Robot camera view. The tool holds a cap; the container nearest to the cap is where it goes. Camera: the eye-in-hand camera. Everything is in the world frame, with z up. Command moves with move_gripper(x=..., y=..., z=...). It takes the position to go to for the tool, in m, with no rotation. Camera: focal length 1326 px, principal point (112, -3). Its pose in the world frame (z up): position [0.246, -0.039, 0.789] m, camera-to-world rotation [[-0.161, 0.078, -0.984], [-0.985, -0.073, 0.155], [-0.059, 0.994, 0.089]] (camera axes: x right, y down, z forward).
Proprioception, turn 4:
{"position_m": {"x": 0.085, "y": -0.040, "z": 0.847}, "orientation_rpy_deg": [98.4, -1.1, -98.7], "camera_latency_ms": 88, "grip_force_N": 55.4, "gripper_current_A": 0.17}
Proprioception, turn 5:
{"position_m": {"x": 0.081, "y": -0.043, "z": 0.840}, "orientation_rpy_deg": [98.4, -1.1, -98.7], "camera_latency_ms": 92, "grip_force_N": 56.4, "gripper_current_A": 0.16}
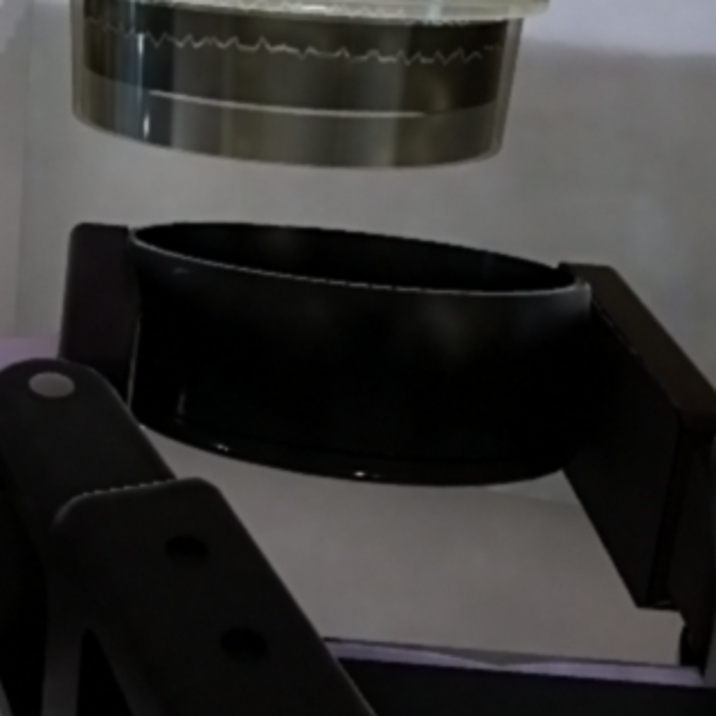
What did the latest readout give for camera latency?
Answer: 92 ms
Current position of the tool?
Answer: {"x": 0.081, "y": -0.043, "z": 0.840}
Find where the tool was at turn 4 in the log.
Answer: {"x": 0.085, "y": -0.040, "z": 0.847}
